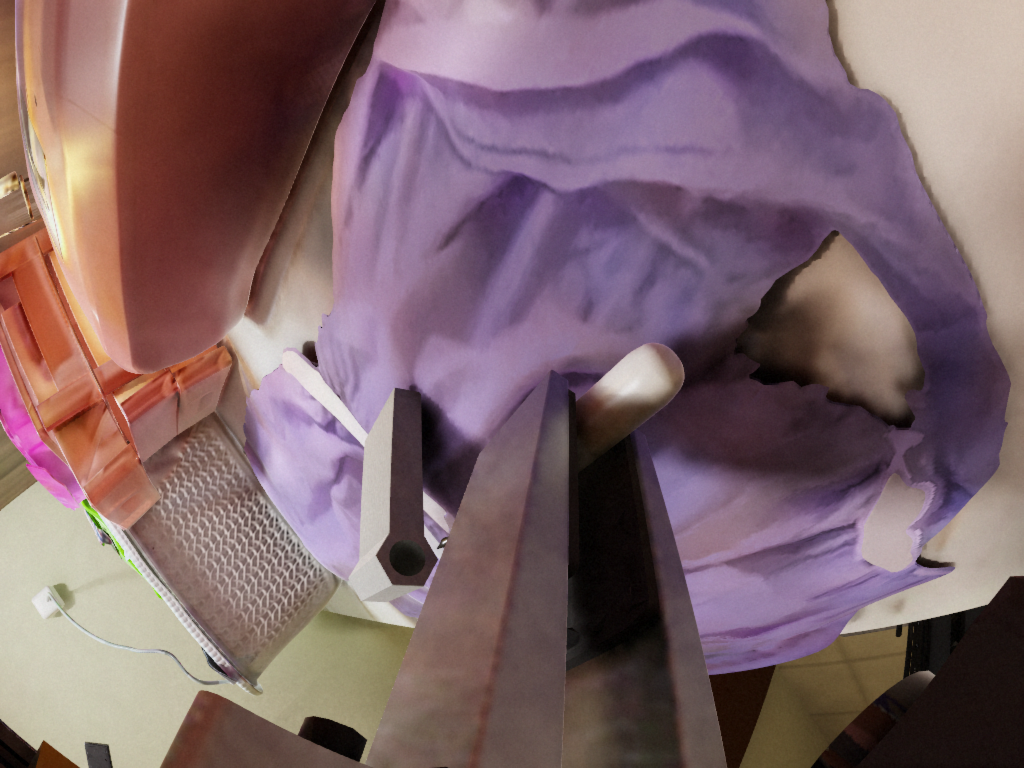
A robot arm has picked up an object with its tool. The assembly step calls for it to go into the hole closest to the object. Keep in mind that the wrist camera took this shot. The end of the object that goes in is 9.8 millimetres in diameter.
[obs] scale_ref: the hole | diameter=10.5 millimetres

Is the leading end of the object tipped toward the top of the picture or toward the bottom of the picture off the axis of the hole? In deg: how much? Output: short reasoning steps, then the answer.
Leading end at [437, 548]
50 mm back along its center line: [538, 469]
If it were straight, that would be at [523, 494]
The difference has a component of 29.6 px toward the top of the picture
At about 4.56 px/mm, that's 29.6 / 4.56 = 6.5 mm
Its rear end leans asin(6.5 / 50) = 7° that way, so its leading end points toward the bottom of the picture
So: down, 7 deg
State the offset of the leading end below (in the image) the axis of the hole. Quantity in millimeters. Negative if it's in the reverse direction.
-3.3
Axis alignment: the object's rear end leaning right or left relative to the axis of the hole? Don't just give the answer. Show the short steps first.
Leading end at [437, 548]
50 mm back along its center line: [538, 469]
If it were straight, that would be at [523, 494]
The difference has a component of 17.9 px right
At about 4.4 px/mm, that's 17.9 / 4.4 = 4.1 mm
Its rear end leans asin(4.1 / 50) = 5° that way, so its leading end points left
So: right
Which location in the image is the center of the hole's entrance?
[407, 557]
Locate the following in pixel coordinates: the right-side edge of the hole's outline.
[425, 560]
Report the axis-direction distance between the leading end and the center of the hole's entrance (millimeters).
2.8 mm
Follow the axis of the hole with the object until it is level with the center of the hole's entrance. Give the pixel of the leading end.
[433, 550]
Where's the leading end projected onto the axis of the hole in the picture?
[410, 555]
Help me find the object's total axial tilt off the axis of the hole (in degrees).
9 deg
